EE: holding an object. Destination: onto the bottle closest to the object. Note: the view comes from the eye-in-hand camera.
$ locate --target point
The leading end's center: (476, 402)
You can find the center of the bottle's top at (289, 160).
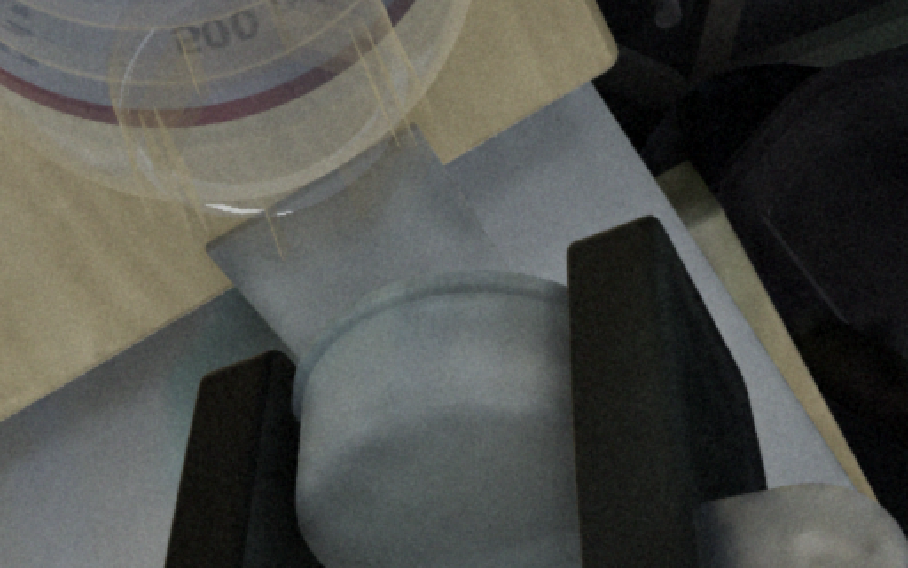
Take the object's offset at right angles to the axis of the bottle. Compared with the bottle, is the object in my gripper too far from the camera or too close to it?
It's too far from the camera.
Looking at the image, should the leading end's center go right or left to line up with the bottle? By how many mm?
7 mm left
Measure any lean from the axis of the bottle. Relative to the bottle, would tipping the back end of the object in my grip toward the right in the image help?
Yes
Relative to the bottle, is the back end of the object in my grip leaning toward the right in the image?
No
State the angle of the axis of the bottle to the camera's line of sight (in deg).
38.0
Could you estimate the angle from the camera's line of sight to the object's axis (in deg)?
47.5
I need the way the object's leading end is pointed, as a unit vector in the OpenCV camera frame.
[-0.01, -0.69, 0.72]
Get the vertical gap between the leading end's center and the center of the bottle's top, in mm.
21
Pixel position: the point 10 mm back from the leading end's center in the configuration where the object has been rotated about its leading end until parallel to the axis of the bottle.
(516, 494)
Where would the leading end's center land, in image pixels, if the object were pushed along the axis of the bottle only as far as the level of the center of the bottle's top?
(404, 239)
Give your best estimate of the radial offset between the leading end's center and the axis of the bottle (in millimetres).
15
